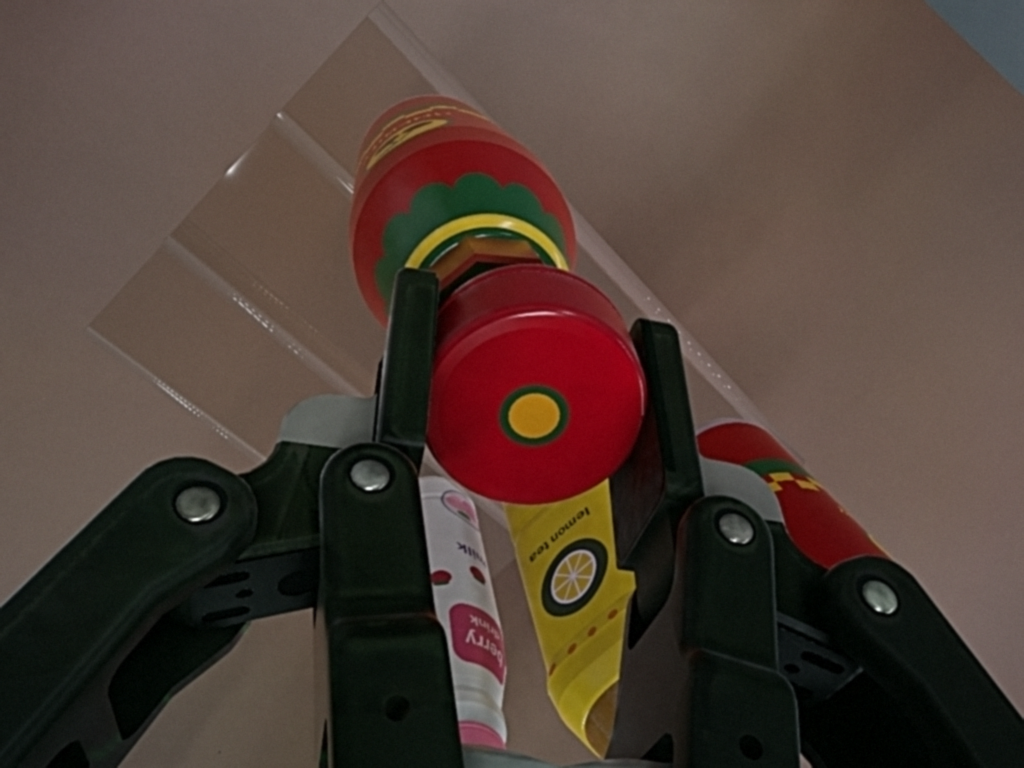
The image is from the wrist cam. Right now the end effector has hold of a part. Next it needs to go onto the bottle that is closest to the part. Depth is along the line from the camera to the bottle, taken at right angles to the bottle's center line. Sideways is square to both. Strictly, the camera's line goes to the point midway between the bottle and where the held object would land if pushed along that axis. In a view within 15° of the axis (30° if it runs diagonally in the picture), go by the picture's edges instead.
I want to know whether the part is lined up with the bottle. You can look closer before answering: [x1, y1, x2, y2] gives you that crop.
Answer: [380, 140, 720, 480]
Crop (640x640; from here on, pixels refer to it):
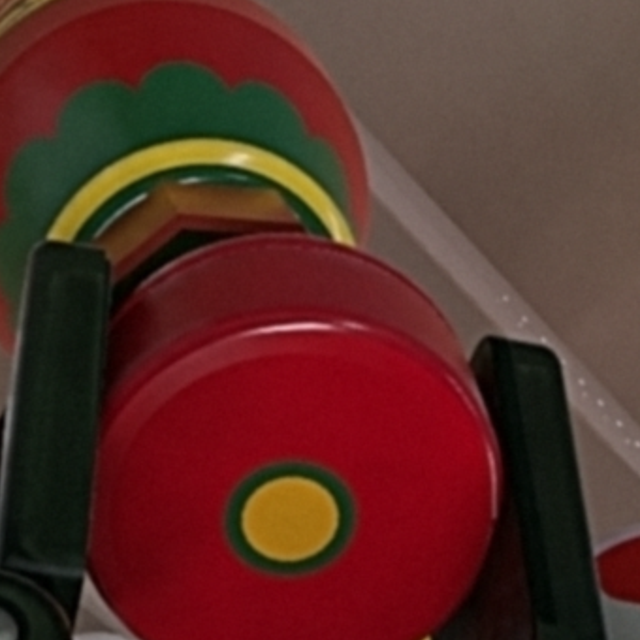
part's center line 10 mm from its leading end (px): (282, 467)
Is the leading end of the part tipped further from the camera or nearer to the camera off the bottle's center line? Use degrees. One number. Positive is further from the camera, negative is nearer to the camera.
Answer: -2
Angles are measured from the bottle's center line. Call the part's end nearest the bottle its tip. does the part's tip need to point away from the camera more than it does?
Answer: yes
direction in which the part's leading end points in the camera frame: [-0.05, -0.46, 0.88]
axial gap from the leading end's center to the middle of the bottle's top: 11.5 mm
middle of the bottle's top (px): (222, 360)
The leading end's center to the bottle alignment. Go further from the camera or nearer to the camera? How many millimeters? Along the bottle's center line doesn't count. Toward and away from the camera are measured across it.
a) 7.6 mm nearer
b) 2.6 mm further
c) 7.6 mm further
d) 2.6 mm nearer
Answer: d
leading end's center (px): (274, 416)
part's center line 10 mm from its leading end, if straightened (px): (294, 458)
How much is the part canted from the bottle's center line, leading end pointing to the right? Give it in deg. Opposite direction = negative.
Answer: +7
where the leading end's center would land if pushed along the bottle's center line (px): (254, 373)
